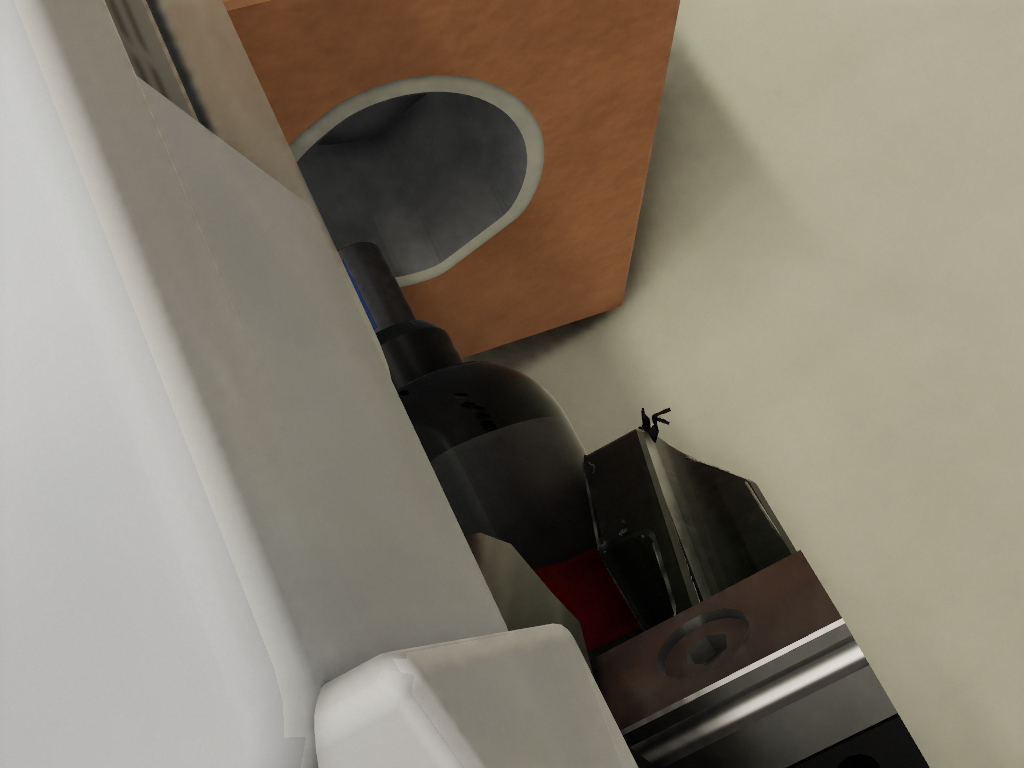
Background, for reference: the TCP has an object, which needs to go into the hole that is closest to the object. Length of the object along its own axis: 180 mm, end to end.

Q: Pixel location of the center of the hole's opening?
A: [407, 193]
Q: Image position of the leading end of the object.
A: [346, 261]
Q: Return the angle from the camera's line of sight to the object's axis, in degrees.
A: 64.9
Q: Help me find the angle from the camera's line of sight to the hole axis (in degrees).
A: 50.5
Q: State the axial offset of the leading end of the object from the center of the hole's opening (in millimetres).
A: 3
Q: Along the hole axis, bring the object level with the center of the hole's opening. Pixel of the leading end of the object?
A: [340, 248]
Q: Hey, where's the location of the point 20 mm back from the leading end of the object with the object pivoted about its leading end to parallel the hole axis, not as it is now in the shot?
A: [390, 371]
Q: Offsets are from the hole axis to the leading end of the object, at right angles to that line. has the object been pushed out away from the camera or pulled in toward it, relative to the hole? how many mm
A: pushed out away from the camera, 5 mm
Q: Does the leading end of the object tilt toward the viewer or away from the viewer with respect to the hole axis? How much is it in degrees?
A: 12.5° toward
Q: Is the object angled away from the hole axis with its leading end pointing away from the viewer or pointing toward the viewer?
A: Toward
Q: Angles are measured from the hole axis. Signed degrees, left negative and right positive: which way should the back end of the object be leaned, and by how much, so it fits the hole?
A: -3.6°
